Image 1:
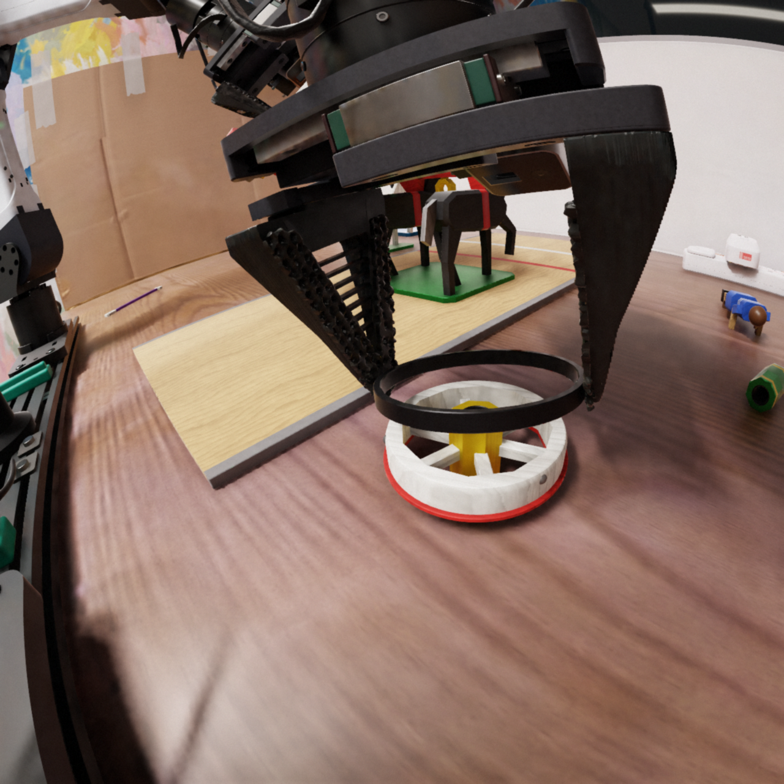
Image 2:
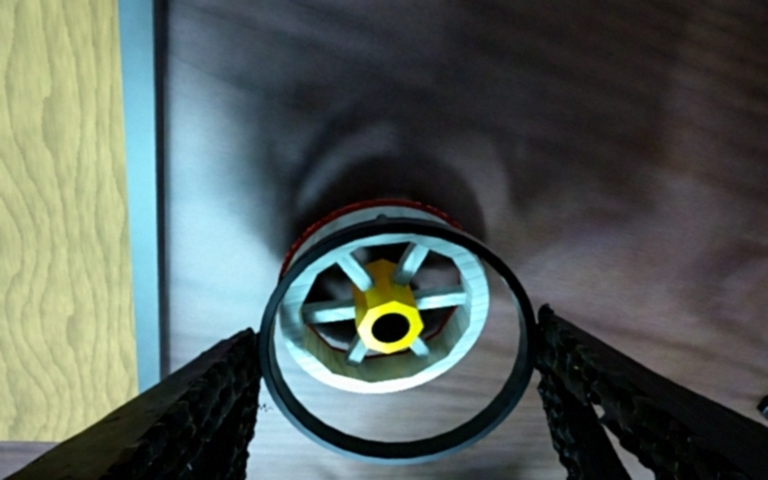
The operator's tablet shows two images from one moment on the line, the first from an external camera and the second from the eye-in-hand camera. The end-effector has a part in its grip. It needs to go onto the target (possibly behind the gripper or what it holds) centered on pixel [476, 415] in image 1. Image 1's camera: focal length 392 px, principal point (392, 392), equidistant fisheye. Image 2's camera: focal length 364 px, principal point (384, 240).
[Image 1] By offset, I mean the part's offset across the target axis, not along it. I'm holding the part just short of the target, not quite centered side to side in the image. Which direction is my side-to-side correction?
Leftward.
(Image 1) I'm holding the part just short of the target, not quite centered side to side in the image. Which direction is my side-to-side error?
Rightward.
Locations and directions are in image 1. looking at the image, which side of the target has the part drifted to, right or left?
right
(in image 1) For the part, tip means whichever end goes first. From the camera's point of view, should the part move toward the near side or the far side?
Toward the near side.
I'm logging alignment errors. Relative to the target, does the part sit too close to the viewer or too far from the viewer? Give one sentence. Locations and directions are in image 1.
It sits too far from the viewer.
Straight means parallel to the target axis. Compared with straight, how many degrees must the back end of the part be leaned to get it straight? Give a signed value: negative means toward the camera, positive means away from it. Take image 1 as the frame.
-12.0°
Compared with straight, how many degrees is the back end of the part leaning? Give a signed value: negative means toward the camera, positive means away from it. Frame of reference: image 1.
+12.0°
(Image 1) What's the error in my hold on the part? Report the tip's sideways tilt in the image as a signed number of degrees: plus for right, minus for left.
3.2°
